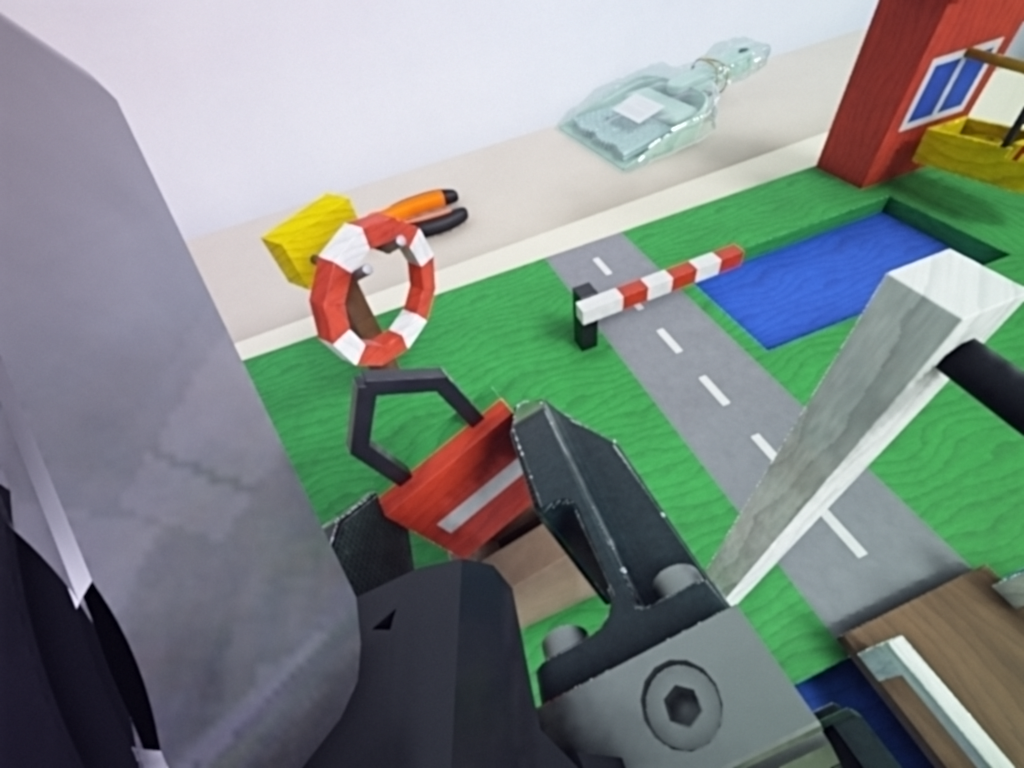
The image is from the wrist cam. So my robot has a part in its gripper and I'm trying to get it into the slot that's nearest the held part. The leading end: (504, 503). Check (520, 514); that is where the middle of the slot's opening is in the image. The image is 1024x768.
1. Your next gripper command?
Swing the part's tail end 5.1° down in the image, pivoting on its leading end. Twist it 11.2° clockwise, as seen from its tail end. Shift the part 0.8 mm farther from the camera. Then push it straight in.
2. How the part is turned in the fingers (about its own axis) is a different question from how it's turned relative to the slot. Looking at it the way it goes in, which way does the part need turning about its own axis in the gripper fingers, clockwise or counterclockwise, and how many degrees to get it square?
12.5° clockwise
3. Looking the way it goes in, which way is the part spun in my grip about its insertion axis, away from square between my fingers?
Counterclockwise
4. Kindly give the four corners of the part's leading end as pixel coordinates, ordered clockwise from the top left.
(448, 528), (542, 450), (564, 477), (464, 560)
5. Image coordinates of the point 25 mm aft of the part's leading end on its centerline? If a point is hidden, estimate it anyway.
(465, 469)
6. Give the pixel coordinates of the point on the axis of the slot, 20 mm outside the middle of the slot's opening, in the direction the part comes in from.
(490, 496)
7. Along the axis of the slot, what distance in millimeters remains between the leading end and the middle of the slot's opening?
12.6 mm
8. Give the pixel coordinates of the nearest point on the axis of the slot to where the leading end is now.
(502, 503)
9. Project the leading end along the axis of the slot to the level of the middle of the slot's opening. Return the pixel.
(522, 514)
